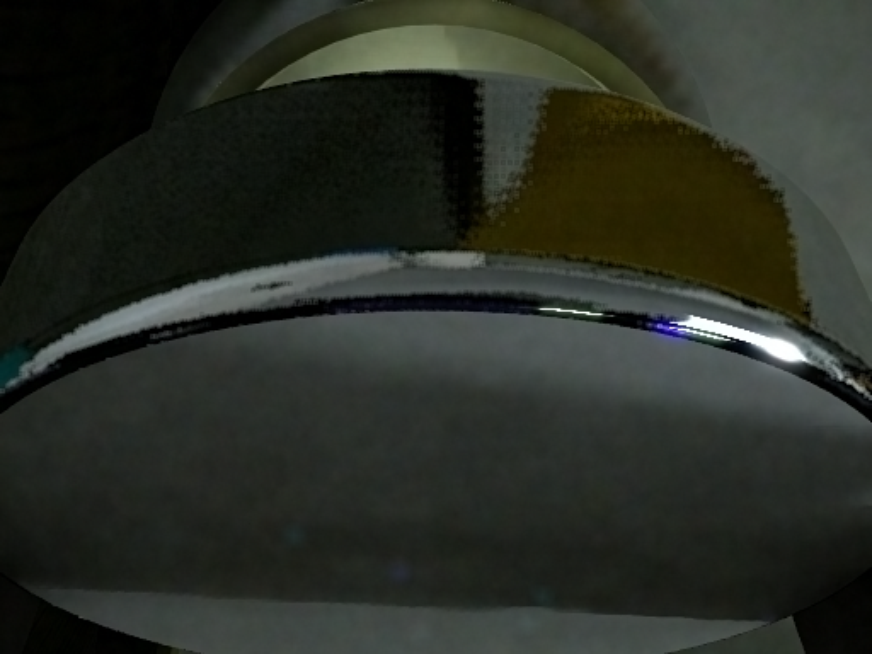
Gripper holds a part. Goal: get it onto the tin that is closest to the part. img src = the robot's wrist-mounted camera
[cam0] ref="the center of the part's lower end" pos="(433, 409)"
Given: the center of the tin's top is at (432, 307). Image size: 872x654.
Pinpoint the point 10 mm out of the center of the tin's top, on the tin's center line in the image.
(433, 347)

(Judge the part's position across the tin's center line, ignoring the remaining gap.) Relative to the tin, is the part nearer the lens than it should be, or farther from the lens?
Farther

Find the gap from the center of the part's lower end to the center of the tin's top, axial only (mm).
20 mm

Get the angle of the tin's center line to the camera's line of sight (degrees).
22°

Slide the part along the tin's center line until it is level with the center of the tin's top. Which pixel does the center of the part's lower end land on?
(432, 315)

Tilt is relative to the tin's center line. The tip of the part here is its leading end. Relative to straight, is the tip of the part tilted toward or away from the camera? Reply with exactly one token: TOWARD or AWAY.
TOWARD

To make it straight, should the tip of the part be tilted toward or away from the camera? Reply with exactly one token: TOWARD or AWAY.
AWAY

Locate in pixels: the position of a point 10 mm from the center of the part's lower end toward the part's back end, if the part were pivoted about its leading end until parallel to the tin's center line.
(433, 480)

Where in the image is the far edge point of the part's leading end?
(436, 551)

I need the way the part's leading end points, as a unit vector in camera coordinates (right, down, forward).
[0.00, -0.80, 0.61]
